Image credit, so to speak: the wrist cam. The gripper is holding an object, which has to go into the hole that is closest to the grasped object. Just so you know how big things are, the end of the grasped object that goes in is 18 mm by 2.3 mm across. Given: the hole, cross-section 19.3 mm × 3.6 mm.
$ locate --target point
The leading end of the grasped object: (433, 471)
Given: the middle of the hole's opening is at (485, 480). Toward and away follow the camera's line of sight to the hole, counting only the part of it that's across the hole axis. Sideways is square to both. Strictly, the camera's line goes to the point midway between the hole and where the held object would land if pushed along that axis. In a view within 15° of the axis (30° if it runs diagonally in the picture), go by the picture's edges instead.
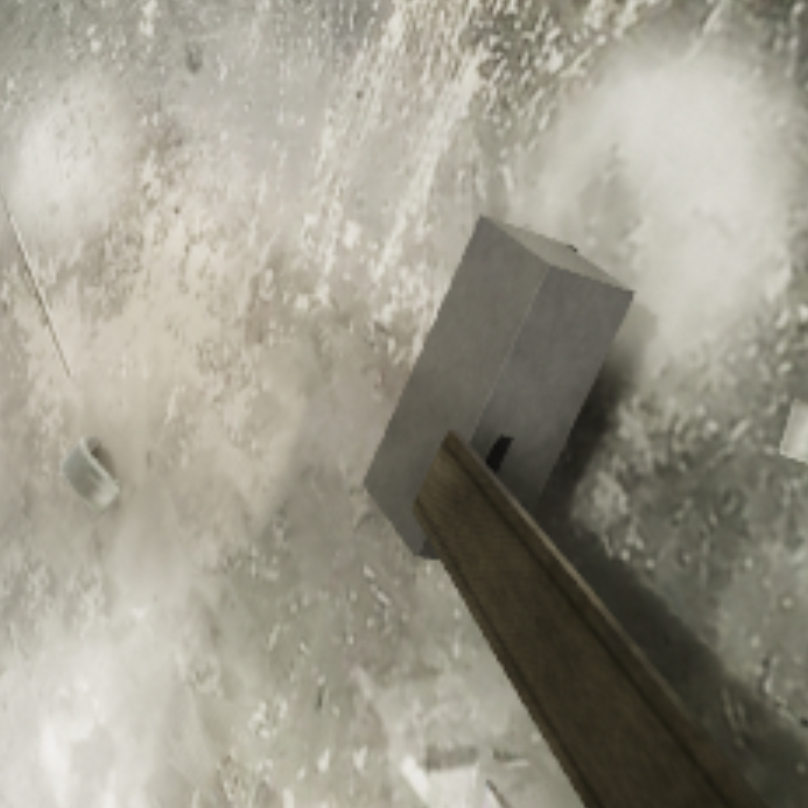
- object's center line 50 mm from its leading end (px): (552, 643)
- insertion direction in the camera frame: [-0.41, -0.36, 0.83]
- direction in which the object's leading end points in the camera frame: [-0.36, -0.39, 0.85]
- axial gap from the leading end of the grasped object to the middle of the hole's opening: 2.4 mm
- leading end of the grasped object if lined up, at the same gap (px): (490, 486)
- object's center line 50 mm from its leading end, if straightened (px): (568, 633)
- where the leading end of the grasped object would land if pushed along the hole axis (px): (428, 464)
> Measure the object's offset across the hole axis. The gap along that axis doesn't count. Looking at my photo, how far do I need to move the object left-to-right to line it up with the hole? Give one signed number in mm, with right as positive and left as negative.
+6.0 mm
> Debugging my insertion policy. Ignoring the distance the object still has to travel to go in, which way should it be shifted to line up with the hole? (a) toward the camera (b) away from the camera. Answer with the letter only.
b
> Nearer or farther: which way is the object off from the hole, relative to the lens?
Nearer
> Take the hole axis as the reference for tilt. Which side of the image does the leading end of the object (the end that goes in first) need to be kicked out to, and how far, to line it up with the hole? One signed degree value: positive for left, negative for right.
3°
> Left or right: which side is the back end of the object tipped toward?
Left
